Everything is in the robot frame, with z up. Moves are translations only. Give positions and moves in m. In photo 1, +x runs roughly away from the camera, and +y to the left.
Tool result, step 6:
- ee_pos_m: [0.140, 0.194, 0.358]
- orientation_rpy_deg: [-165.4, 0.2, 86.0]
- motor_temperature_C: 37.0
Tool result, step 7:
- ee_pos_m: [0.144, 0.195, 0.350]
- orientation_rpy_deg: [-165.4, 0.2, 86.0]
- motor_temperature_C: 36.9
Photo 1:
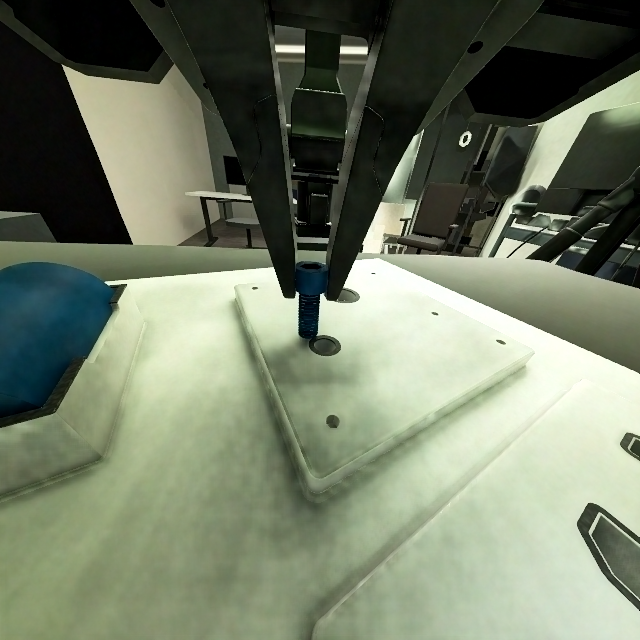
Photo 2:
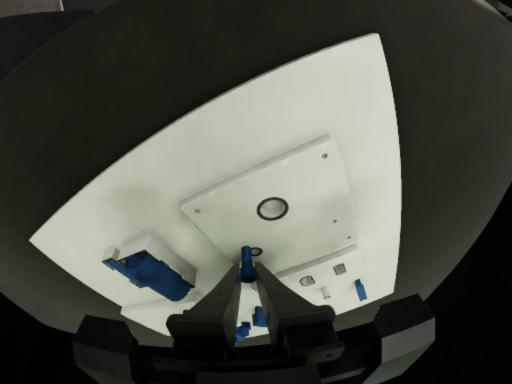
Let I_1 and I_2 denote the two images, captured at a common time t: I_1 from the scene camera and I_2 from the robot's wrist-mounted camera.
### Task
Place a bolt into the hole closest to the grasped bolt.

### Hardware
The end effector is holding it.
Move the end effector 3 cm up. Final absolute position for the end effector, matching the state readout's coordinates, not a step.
[0.144, 0.195, 0.380]

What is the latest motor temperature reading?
36.9 C

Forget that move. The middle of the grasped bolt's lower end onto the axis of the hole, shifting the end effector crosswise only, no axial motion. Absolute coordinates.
[0.137, 0.189, 0.350]
